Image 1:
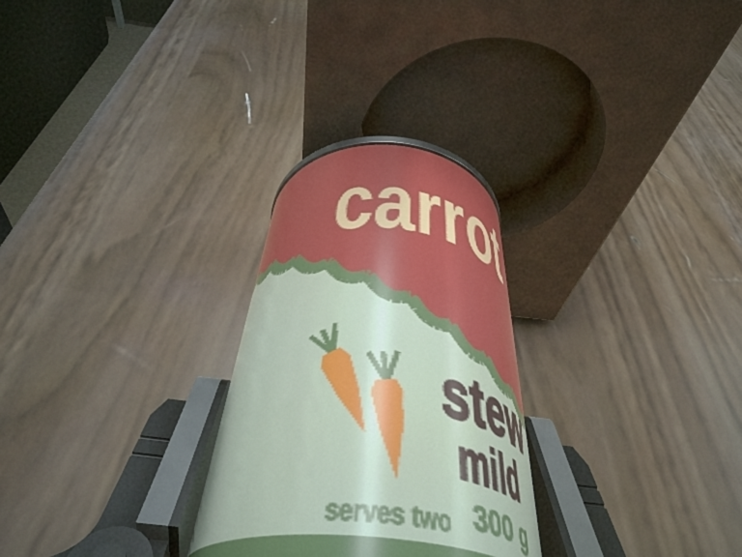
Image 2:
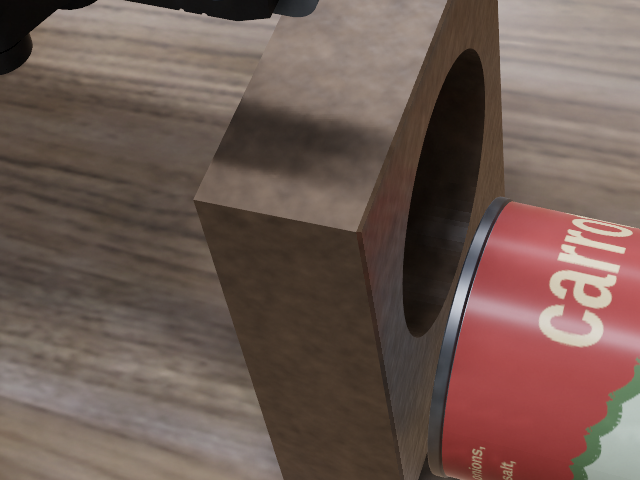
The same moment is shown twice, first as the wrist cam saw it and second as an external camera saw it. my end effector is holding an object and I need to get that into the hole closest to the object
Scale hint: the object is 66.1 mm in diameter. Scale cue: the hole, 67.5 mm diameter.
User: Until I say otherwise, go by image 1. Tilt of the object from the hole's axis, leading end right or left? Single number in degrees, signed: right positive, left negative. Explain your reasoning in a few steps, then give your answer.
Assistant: Leading end at (385, 229)
50 mm back along its center line: (375, 380)
If it were straight, that would be at (379, 377)
The difference has a component of 3.9 px left
At about 4.24 px/mm, that's 3.9 / 4.24 = 0.9 mm
Its tail end leans asin(0.9 / 50) = 1° that way, so its leading end points right
=> 1

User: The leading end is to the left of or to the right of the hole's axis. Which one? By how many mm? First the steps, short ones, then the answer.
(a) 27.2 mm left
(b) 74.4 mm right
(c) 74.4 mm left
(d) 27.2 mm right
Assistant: Leading end at (385, 229), hole at (477, 156)
Gap along the axis ≈ 10.5 mm
Pushed straight in, it lands at (385, 205)
Its miss has a component of 93.5 px left
Scale that way ≈ 3.44 px/mm
Offset = 93.5 / 3.44 = 27.2 mm
=> a

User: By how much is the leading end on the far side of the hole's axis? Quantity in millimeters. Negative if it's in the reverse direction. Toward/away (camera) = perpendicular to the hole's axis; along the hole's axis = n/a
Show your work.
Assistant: Image 1: leading end at (385, 229), hole at (477, 156)
Image 2: leading end at (468, 335), hole at (446, 194)
Let g be the gap along the axis, d the offset away from image 1's camera, and s the offset to the right in image 1
s ≈ -27.2 mm
In image 1 it looks 15.8 mm out along the axis: 0.6 g + 0.79 d + 0.11 s = 15.8
In image 2 it looks 11.2 mm out along the axis: 0.98 g + 0.19 d + 0.08 s = 11.2
Solving: g = 10.6 mm, d = 15.7 mm
=> 15.7

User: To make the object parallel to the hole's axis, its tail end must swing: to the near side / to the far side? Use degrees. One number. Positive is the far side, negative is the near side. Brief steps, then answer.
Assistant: If it were straight, the object would be seen about 44° from end-on
It's seen about 45° from end-on
Its tail end leans 45 - 44 = 1° to the far side, so its leading end points to the near side
=> -1
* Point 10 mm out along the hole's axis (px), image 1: (480, 179)
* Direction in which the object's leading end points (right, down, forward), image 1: [0.06, -0.77, 0.64]
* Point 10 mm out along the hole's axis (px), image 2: (488, 202)
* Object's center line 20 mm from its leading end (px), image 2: (553, 355)
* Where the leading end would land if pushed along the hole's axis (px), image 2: (425, 325)

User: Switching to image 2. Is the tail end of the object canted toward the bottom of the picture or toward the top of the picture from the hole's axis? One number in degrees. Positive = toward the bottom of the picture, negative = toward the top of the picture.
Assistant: 1

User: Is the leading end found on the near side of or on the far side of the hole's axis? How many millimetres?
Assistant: 5.6 mm to the far side

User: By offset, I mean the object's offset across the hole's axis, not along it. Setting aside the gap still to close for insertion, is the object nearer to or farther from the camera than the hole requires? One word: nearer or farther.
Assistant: farther
